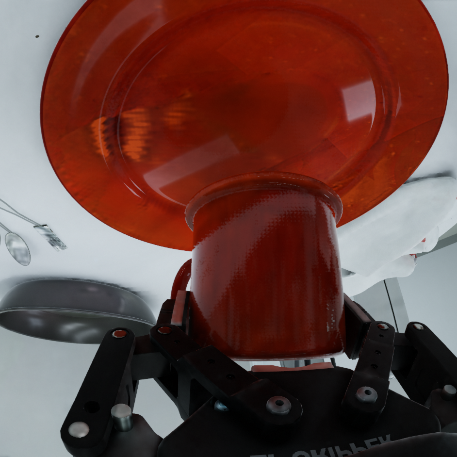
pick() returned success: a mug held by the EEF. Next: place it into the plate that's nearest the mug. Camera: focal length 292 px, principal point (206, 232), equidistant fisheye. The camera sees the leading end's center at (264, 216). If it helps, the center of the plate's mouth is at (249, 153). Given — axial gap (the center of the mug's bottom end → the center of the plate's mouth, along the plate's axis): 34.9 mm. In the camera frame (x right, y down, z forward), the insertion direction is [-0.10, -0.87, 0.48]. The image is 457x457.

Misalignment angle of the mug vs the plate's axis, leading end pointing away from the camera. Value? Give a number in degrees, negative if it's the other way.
-2
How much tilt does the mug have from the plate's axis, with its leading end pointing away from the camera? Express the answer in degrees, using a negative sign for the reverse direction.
-2
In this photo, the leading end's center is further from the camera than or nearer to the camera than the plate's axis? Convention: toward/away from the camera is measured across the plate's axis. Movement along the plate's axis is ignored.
Further
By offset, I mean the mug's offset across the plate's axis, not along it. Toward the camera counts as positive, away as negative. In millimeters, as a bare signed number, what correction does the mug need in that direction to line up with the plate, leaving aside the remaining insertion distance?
17.4
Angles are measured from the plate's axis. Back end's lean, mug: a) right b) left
b
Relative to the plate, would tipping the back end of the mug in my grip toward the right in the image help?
Yes
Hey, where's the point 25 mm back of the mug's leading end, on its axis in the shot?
(265, 256)
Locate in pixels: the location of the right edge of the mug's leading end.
(341, 209)
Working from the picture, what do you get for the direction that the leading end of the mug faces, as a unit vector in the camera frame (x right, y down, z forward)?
[0.04, -0.91, 0.41]
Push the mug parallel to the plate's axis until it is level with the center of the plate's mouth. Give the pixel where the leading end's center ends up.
(253, 171)
